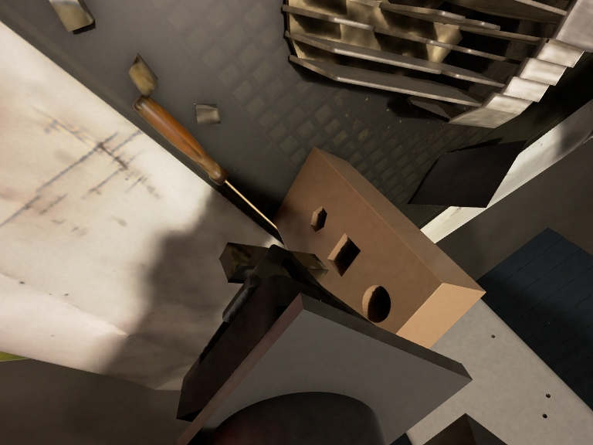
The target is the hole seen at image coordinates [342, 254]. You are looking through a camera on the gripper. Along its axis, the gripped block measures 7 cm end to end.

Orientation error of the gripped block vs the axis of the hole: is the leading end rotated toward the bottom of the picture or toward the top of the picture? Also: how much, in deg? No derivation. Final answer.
up, 2 degrees
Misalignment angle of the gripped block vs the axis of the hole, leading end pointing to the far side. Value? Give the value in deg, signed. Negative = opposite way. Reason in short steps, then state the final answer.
Leading end at (314, 272)
50 mm back along its center line: (256, 266)
If it were straight, that would be at (248, 260)
The difference has a component of 7.4 px to the near side
At about 0.76 px/mm, that's 7.4 / 0.76 = 9.7 mm
Its back end leans asin(9.7 / 50) = 11° that way, so its leading end points to the far side
Final answer: 11
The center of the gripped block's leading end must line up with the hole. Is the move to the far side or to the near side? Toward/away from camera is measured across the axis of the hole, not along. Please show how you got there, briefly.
Leading end at (314, 272), hole at (342, 254)
Gap along the axis ≈ 10.9 mm
Pushed straight in, it lands at (327, 274)
Its miss has a component of 11.9 px to the far side
Scale that way ≈ 0.97 px/mm
Offset = 11.9 / 0.97 = 12.3 mm
Final answer: near side
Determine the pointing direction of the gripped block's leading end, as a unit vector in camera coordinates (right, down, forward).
[0.70, 0.18, 0.69]
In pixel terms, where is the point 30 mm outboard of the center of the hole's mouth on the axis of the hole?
(306, 246)
